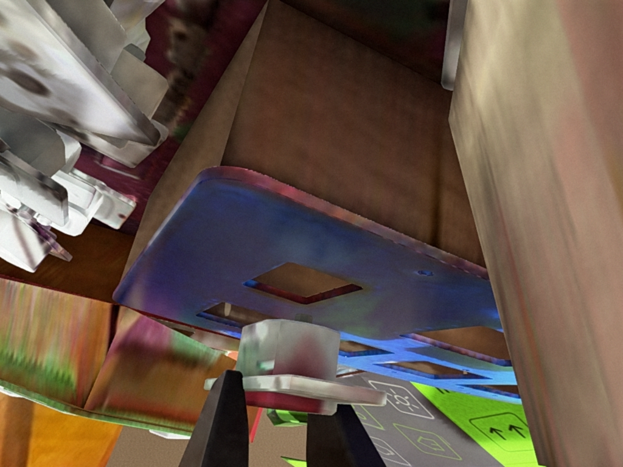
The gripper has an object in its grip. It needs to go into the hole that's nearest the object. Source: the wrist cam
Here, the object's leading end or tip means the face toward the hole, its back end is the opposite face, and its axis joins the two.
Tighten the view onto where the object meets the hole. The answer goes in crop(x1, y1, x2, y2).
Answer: crop(150, 207, 410, 467)
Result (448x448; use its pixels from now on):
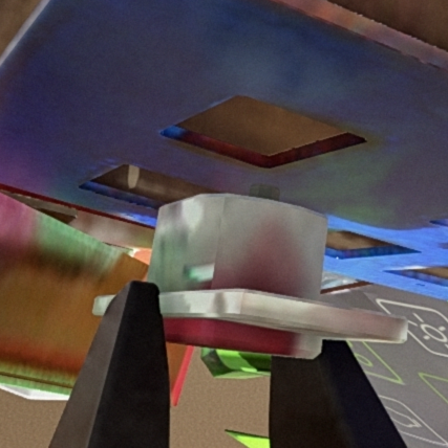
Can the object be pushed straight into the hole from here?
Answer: No. Tilt the object's back end 4° left, pivoting on its leading end. Move the object 1.7 mm closer to the camera. Then slide it straight in.
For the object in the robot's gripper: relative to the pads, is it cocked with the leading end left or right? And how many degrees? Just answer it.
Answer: right, 1°
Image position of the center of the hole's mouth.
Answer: [254, 135]
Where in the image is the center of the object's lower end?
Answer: [243, 192]
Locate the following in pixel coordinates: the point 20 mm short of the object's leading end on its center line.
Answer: [224, 334]
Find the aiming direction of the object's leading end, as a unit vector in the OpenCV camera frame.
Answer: [0.12, -0.93, 0.36]
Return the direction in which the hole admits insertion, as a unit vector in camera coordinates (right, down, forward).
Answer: [0.20, -0.91, 0.36]
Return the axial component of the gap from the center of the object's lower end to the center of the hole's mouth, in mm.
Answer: 8.3 mm
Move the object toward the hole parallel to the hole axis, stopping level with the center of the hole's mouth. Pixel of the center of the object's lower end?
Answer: [255, 138]
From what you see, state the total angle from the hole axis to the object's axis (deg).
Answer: 4°
